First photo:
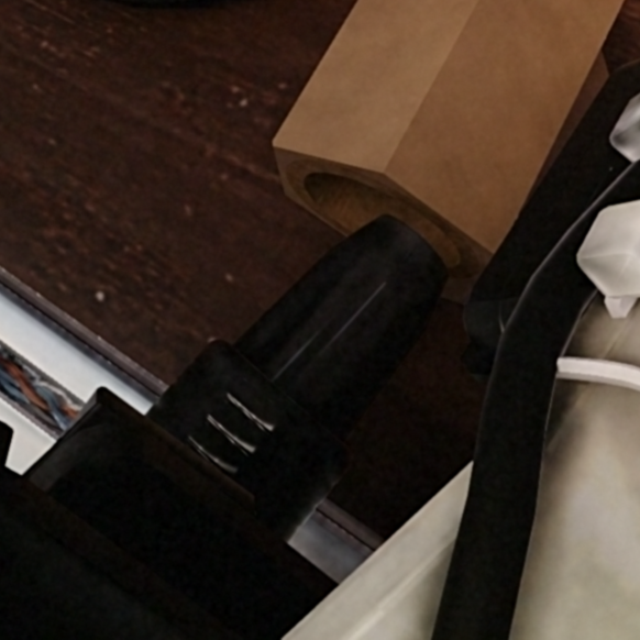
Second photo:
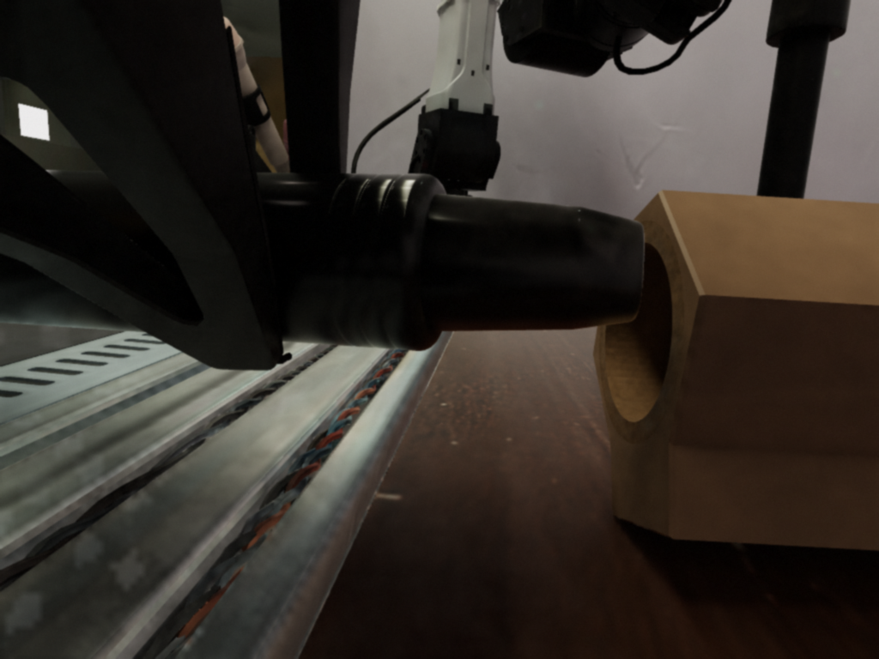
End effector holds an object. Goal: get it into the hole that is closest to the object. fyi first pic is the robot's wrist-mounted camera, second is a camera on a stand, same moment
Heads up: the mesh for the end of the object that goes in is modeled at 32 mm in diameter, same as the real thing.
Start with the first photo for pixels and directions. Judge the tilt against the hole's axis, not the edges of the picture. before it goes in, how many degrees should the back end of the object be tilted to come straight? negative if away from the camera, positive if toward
+5.3°
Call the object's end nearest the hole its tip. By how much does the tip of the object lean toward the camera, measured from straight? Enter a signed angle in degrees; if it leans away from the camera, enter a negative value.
5.3°
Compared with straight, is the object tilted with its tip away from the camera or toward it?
It's tilted with its tip toward the camera.
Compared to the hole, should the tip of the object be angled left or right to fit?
Left.
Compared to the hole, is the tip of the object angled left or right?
Right.
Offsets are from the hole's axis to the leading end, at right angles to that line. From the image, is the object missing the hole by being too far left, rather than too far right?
No
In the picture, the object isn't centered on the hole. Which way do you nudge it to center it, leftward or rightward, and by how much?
Leftward, 8 mm
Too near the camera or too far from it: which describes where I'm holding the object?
Too near the camera.
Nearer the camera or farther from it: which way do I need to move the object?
Farther from it.
